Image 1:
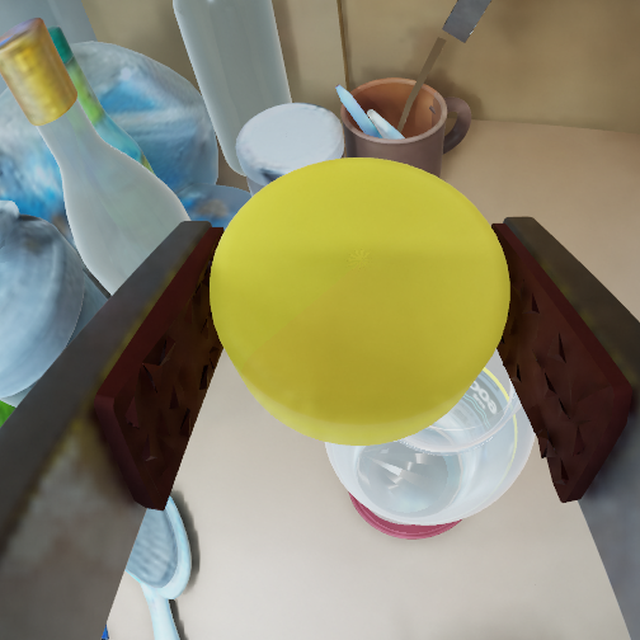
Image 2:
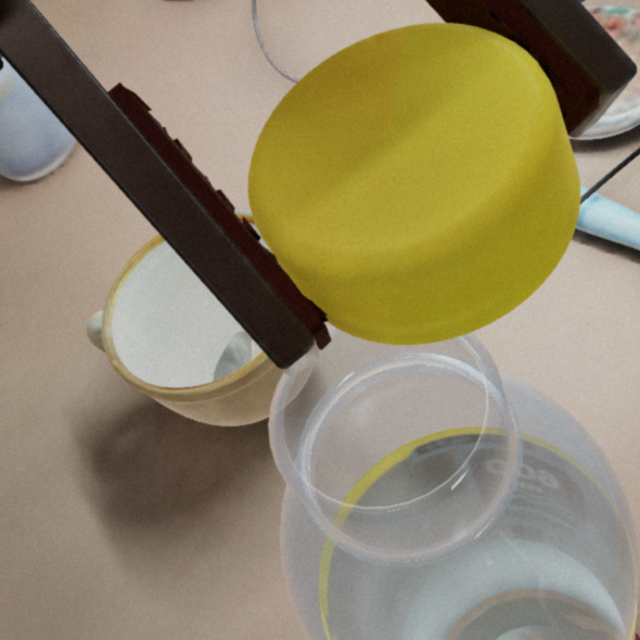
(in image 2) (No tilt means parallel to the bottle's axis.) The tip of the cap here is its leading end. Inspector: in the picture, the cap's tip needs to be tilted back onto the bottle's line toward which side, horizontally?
Left
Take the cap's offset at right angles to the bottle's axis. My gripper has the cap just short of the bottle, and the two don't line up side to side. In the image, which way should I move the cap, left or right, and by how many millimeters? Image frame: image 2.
Left, 16.8 mm
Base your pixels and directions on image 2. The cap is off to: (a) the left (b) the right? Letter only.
b
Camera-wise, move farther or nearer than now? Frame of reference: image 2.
Nearer
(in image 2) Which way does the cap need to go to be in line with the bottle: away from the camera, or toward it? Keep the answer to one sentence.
It needs to go toward the camera.
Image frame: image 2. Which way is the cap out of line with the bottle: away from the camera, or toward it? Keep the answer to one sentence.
It is out of line away from the camera.
